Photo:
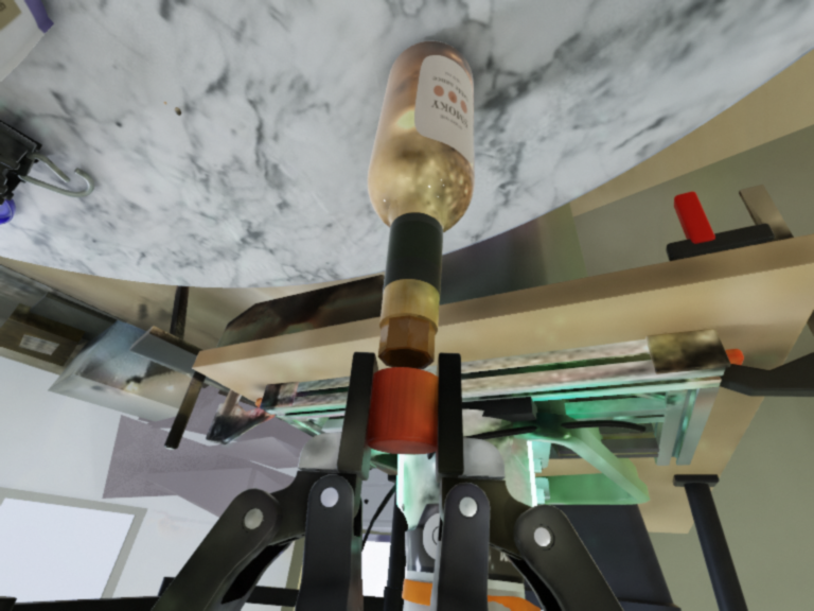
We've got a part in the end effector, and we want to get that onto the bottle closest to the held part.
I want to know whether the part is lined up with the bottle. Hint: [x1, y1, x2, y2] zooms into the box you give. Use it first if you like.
[340, 320, 520, 500]
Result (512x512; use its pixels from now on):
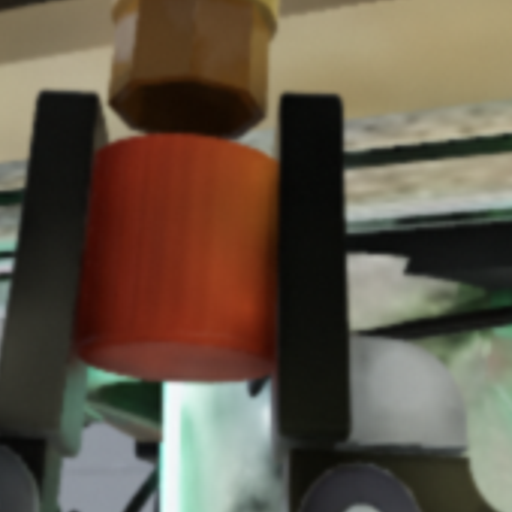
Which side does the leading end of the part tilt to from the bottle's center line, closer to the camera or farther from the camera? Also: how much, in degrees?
Closer, 1 deg
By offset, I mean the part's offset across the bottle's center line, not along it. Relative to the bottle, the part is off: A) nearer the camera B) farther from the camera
B
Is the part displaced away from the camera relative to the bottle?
Yes
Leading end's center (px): [189, 171]
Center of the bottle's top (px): [187, 111]
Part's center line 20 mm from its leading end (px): [176, 349]
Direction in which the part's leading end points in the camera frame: [0.07, -0.85, 0.53]
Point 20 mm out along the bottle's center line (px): [173, 279]
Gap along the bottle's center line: 6.7 mm
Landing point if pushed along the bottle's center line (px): [194, 119]
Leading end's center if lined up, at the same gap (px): [183, 164]
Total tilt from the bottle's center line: 1 deg
